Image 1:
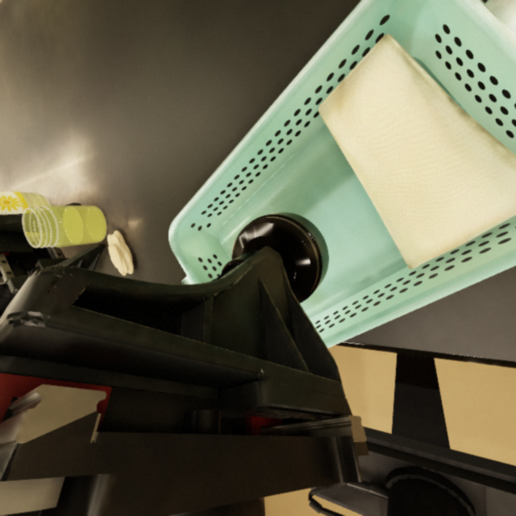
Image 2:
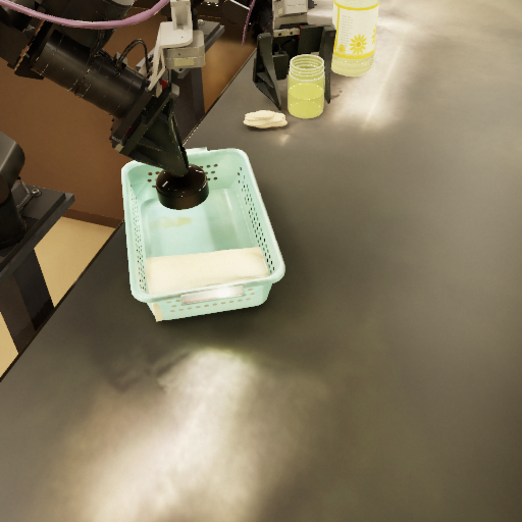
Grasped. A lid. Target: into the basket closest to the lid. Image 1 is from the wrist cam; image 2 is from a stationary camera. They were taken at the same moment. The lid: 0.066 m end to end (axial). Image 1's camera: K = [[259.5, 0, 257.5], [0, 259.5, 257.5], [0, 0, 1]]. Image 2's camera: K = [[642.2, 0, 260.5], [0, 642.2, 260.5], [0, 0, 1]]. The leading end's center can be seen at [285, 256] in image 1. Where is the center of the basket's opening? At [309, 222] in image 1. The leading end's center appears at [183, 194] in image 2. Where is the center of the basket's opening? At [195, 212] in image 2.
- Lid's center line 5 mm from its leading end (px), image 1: [282, 257]
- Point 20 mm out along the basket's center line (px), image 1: [299, 224]
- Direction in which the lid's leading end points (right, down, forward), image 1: [0.46, -0.23, 0.86]
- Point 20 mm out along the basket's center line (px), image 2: [194, 200]
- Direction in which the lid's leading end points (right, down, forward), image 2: [0.08, 0.72, 0.68]
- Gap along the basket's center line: 11.8 mm
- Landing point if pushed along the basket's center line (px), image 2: [184, 201]
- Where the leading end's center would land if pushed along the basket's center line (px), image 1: [291, 253]
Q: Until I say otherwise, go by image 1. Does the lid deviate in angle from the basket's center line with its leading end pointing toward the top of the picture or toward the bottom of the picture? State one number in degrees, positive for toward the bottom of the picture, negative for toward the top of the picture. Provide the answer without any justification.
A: -3.7
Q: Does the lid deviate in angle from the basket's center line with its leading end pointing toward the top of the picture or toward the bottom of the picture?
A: Up
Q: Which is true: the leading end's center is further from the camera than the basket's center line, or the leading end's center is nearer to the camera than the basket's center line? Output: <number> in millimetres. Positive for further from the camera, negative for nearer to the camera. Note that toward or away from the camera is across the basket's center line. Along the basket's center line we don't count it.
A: +21.5
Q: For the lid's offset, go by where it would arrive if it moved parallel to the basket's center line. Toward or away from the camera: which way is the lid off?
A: Away from the camera
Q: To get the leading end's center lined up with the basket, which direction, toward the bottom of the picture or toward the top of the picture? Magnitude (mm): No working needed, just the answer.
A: Up, 19.0 mm
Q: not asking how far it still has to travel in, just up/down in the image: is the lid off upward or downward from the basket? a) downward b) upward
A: a
